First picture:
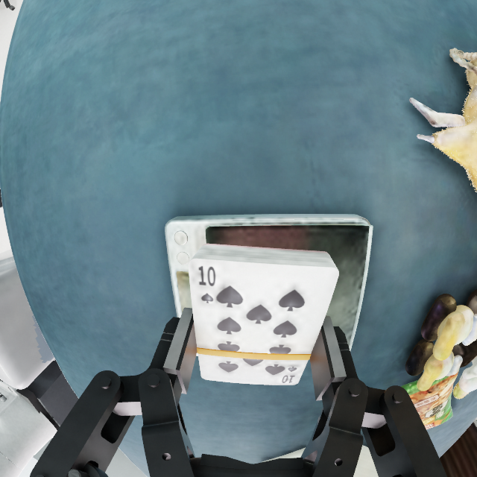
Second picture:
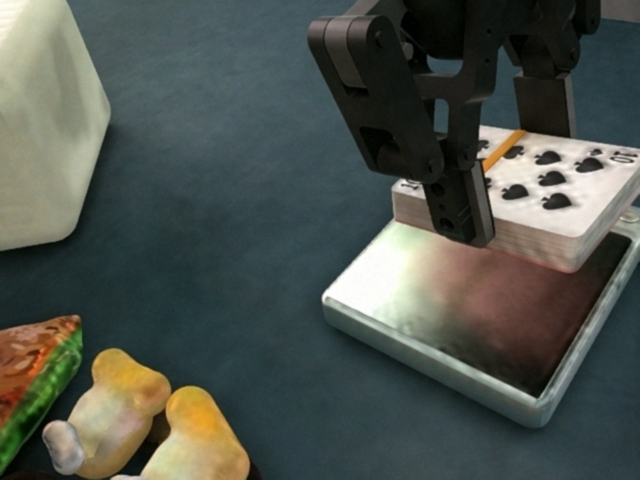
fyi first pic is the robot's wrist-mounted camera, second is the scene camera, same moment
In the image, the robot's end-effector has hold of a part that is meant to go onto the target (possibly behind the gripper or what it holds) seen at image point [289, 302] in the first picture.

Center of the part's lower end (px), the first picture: [258, 319]
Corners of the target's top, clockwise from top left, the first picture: [204, 226], [372, 225], [349, 354], [216, 358]
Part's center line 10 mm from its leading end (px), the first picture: [257, 333]
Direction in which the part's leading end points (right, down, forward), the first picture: [0.08, -0.44, 0.89]
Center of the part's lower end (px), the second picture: [510, 204]
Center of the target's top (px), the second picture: [478, 268]
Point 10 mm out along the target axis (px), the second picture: [478, 251]
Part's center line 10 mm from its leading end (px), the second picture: [507, 185]
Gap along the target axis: 23.9 mm
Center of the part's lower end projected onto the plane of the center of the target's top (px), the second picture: [507, 245]
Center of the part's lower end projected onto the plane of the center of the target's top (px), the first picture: [258, 297]
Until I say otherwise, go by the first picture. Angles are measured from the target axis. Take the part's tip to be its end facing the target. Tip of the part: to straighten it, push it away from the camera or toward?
Away
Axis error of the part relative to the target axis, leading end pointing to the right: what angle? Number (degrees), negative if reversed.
1
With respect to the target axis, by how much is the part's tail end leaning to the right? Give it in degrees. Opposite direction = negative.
-1
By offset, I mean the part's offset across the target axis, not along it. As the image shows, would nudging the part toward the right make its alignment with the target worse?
No
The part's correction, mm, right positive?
18.4 mm
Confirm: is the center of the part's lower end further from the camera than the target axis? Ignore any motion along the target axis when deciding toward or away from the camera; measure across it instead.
No
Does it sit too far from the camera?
No.
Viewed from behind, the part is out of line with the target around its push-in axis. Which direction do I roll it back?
Counterclockwise
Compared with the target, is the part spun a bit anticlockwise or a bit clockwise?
clockwise
